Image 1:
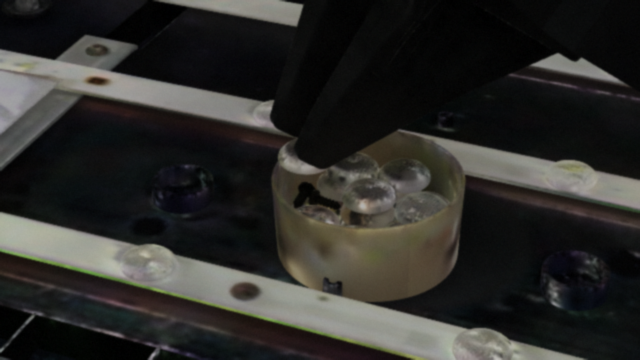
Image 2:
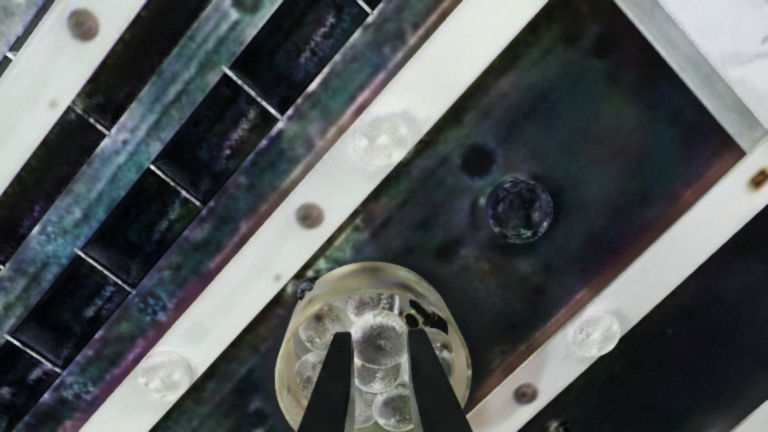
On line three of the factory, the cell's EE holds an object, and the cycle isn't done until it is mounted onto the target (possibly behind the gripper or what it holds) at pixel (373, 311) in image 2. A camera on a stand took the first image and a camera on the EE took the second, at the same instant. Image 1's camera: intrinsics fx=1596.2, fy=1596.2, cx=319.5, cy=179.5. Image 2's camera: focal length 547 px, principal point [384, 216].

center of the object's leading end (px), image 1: [306, 159]
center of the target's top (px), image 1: [313, 214]
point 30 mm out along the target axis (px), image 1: [314, 122]
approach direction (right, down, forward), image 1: [-0.01, 0.85, 0.53]
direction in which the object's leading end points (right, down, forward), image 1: [0.00, 0.84, 0.54]
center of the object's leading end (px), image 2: [379, 337]
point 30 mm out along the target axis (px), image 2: [378, 370]
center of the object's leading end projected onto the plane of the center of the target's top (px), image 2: [376, 305]
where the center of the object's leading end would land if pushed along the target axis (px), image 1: [305, 213]

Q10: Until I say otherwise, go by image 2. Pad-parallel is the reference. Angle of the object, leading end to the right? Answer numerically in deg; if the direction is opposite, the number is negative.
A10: -1

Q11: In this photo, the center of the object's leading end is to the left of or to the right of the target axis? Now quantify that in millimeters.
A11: right, 1.1 mm

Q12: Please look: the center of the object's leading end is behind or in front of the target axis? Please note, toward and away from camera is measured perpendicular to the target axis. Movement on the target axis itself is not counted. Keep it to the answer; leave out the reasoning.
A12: in front

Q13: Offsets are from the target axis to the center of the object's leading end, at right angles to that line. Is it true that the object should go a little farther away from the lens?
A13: Yes
